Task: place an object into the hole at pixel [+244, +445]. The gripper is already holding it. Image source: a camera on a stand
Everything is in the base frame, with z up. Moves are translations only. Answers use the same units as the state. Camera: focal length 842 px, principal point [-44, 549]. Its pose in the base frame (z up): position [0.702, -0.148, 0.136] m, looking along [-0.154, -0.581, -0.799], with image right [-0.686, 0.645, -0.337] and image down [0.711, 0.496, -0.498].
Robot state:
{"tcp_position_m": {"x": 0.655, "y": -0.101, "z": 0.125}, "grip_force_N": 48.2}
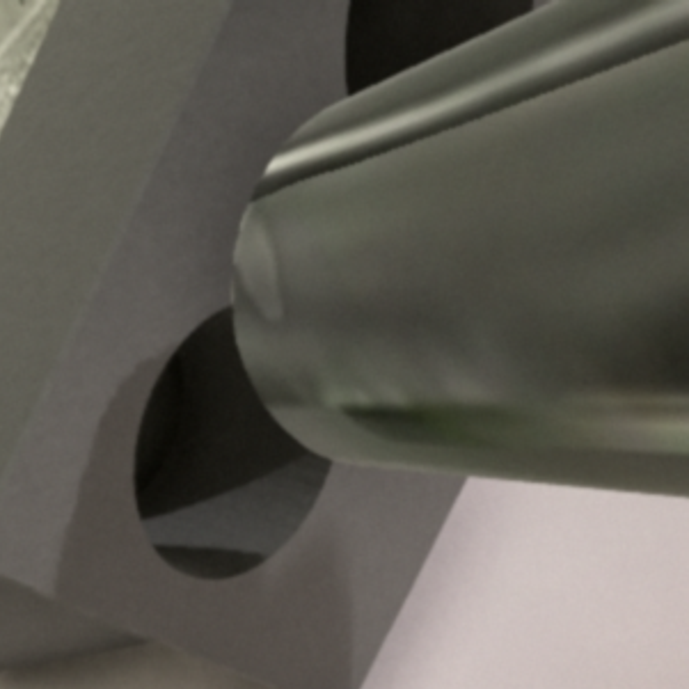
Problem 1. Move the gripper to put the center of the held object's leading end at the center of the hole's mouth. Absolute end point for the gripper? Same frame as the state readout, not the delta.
{"x": 0.662, "y": -0.112, "z": 0.102}

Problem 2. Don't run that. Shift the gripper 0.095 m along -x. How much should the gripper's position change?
{"x": -0.095, "y": 0.000, "z": 0.000}
